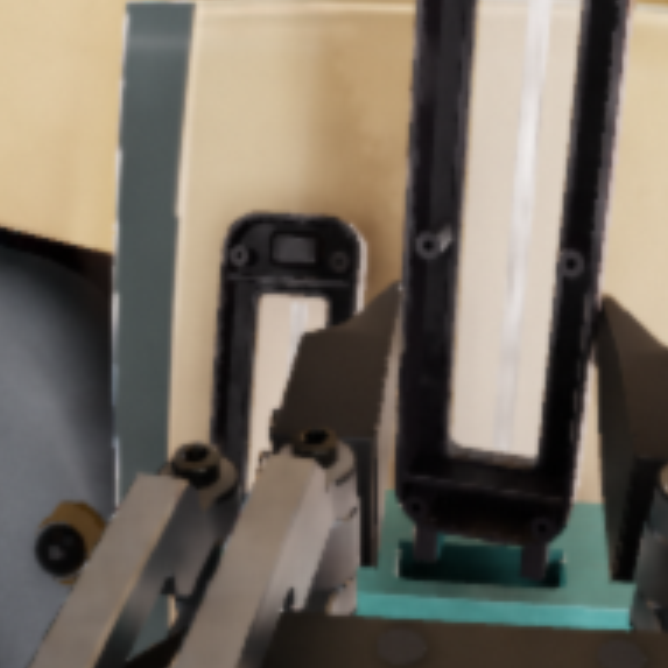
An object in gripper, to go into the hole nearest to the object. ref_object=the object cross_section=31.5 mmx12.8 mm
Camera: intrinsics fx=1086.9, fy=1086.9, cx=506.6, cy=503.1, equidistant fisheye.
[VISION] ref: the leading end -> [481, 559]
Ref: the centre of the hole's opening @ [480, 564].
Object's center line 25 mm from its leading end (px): [490, 438]
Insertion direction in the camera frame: [-0.07, 0.86, 0.50]
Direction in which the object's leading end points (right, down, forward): [-0.08, 0.86, 0.50]
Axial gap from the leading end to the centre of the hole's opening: 5 mm
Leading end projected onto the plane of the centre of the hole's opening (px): [479, 579]
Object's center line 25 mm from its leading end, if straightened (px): [490, 438]

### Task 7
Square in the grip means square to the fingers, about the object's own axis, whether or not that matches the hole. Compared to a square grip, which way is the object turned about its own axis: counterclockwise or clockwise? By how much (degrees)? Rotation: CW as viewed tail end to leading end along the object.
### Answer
12° clockwise

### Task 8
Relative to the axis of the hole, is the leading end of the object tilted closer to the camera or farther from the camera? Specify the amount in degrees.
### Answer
0°

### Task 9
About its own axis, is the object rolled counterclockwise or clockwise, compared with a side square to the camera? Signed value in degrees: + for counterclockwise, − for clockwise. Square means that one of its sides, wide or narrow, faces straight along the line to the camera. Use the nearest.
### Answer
-9

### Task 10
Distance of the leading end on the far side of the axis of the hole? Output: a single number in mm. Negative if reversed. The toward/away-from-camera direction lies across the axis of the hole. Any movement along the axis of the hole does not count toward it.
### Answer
-5

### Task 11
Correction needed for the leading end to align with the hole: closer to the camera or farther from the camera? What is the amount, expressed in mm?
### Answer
5 mm farther

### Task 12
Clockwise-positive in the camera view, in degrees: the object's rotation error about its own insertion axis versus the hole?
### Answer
11°

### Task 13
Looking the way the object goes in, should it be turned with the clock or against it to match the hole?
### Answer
Against it
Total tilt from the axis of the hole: 0°
